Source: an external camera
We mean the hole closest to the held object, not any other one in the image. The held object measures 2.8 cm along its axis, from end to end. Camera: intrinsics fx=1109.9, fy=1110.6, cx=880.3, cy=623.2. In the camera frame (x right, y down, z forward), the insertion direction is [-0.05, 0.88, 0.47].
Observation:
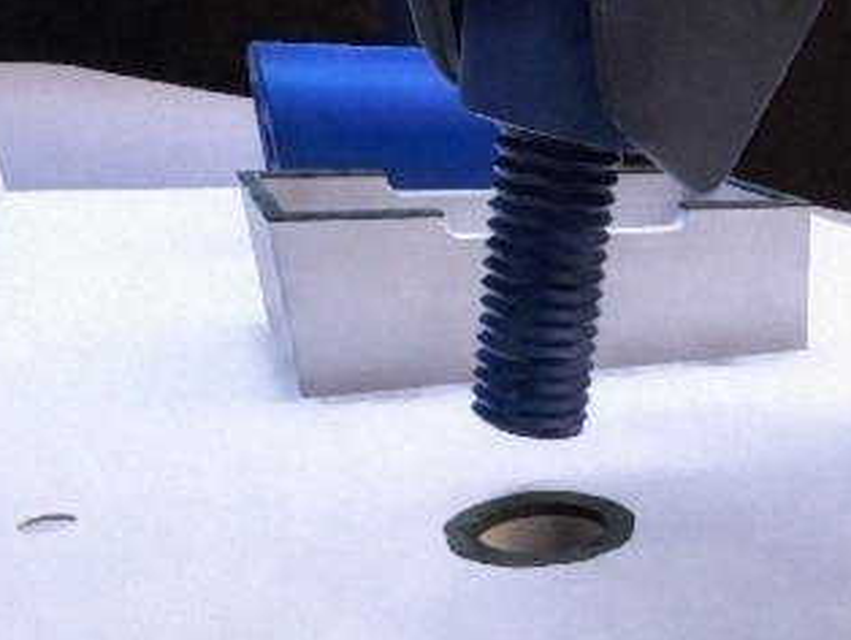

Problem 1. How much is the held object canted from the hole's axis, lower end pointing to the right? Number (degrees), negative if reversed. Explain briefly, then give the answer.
Lower end at (529, 420)
20 mm back along its center line: (560, 129)
If it were straight, that would be at (498, 120)
The difference has a component of 60.7 px to the right
At about 16.11 px/mm, that's 60.7 / 16.11 = 3.8 mm
Its rear end leans asin(3.8 / 20) = 11° that way, so its lower end points to the left
So: -11
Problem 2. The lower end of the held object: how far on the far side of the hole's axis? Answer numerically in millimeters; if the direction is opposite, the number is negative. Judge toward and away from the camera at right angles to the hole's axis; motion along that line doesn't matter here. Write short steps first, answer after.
Lower end at (529, 420), hole at (541, 526)
Gap along the axis ≈ 5.5 mm
Pushed straight in, it lands at (536, 491)
Its miss has a component of 34.7 px further from the camera
Scale that way ≈ 5.18 px/mm
Offset = 34.7 / 5.18 = 6.7 mm
So: 6.7
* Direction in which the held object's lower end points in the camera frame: [-0.24, 0.87, 0.43]
